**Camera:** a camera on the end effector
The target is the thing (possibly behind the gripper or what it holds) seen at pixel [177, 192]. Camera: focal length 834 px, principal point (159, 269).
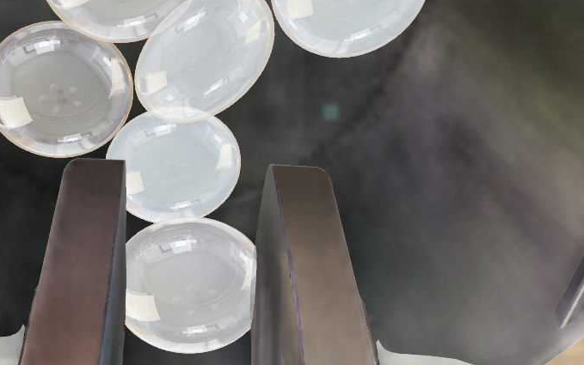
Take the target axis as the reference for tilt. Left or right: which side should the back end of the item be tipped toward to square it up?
Right

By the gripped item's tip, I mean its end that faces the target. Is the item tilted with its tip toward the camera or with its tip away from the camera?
It's tilted 9° with its tip away from the camera.

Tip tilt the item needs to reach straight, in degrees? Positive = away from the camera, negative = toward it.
-9°
